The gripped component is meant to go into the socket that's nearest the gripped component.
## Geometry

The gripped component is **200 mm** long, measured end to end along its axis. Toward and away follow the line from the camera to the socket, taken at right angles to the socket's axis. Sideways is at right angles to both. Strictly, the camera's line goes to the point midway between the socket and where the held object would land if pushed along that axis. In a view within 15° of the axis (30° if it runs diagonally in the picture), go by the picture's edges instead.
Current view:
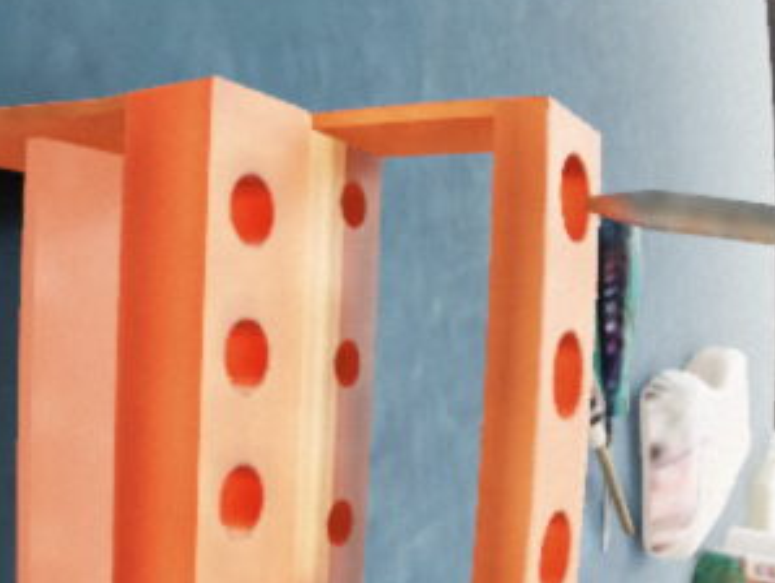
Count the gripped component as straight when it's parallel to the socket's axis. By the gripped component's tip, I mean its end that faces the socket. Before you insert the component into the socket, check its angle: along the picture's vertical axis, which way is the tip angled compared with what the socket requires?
Up
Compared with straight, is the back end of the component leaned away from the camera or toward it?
Away from the camera
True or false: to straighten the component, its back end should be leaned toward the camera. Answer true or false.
true
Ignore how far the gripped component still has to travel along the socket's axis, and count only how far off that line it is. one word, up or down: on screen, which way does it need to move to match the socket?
up
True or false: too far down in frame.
True
